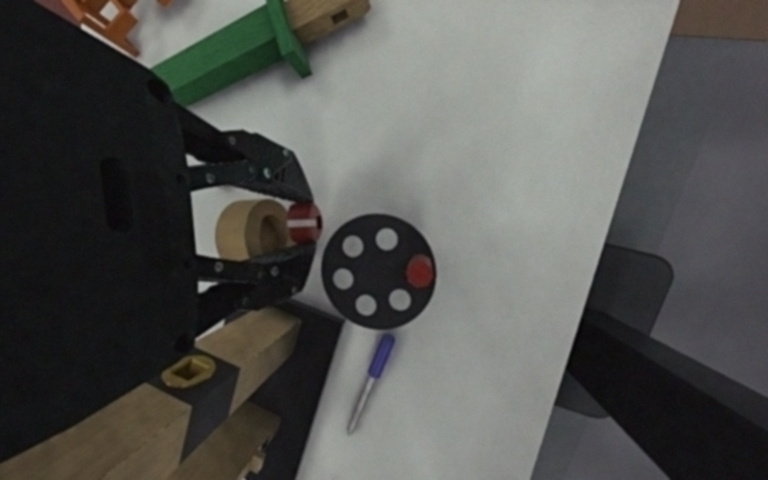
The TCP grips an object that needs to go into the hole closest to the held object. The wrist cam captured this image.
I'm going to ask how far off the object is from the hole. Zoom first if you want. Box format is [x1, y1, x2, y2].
[220, 170, 340, 290]
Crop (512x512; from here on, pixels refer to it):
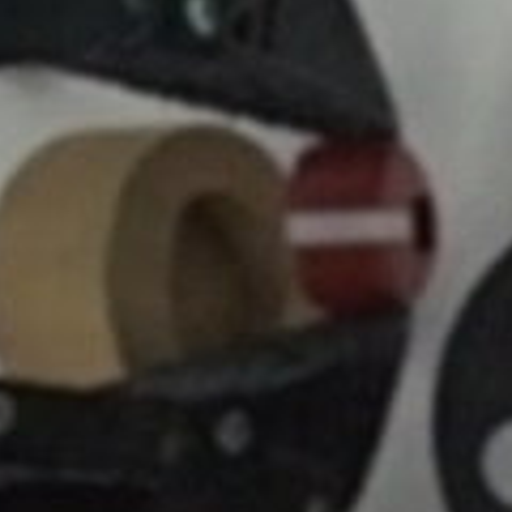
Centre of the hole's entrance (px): (231, 285)
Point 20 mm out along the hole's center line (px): (322, 282)
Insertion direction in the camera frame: [-0.98, 0.02, 0.17]
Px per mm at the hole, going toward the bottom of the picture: 5.0
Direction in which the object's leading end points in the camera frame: [-1.00, 0.03, 0.06]
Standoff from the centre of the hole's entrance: 21 mm
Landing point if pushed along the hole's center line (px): (226, 231)
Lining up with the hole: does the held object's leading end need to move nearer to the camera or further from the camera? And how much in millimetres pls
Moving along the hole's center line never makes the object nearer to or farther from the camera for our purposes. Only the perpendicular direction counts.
Further, 1 mm
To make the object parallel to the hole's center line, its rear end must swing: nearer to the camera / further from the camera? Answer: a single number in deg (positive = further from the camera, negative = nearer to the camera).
-7
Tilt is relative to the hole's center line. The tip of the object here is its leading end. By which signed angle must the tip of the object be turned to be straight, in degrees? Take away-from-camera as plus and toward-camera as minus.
+7°
